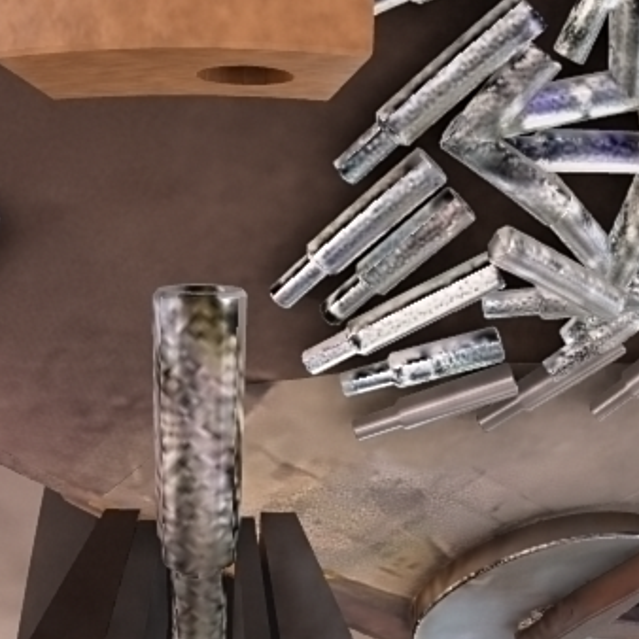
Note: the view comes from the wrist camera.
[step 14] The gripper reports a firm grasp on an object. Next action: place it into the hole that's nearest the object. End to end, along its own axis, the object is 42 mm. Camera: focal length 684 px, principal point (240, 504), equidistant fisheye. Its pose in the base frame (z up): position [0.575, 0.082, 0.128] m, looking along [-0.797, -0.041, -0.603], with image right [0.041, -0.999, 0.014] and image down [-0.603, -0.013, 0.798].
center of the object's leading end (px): (200, 288)
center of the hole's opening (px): (245, 75)
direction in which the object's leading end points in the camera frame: [0.02, -0.91, -0.42]
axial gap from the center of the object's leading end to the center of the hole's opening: 21.6 mm
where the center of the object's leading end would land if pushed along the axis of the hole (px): (205, 64)

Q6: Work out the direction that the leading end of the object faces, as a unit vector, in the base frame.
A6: [0.88, 0.00, -0.47]

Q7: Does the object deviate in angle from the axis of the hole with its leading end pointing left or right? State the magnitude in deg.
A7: 0 degrees

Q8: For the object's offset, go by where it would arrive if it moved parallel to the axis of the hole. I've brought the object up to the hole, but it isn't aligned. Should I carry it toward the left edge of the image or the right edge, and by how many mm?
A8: The right edge, 3.8 mm

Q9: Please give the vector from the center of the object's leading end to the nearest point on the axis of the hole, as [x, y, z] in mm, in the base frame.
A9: [-2.3, -3.8, -4.1]

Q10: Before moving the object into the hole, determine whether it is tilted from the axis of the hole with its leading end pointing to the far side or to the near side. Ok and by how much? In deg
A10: near side, 1 degree

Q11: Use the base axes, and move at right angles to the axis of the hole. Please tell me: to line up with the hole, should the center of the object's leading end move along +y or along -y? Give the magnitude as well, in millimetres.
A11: -y, 3.8 mm

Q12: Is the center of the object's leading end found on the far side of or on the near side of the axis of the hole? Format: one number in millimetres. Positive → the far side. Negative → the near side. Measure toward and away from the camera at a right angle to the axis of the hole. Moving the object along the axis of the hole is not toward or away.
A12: -4.7

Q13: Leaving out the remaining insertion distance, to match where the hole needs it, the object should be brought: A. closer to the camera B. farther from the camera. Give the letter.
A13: B

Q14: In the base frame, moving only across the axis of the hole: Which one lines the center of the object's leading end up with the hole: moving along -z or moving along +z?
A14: -z
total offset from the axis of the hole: 6.1 mm
